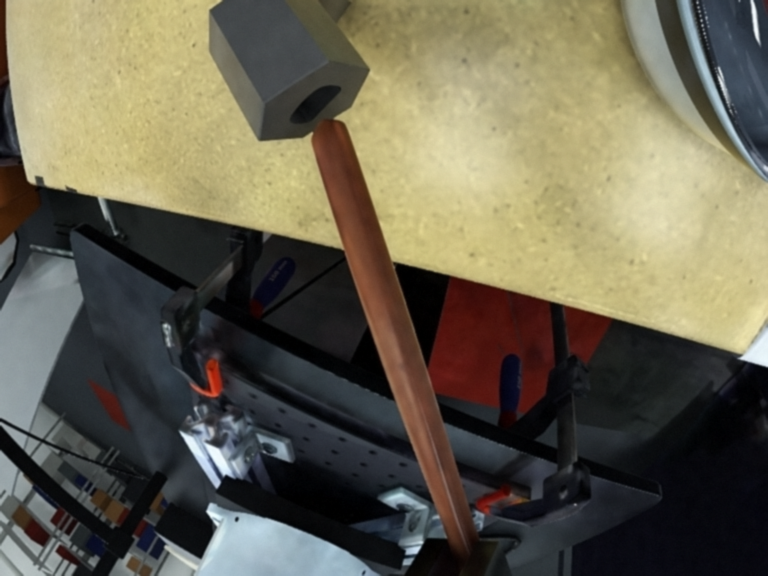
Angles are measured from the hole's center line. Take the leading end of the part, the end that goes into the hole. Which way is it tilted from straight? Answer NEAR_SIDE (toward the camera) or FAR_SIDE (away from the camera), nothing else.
FAR_SIDE
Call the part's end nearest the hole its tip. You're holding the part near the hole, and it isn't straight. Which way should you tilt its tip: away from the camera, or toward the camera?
toward
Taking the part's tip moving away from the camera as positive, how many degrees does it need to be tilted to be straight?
-5°
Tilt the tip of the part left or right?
Left
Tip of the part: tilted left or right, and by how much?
Right by 12°
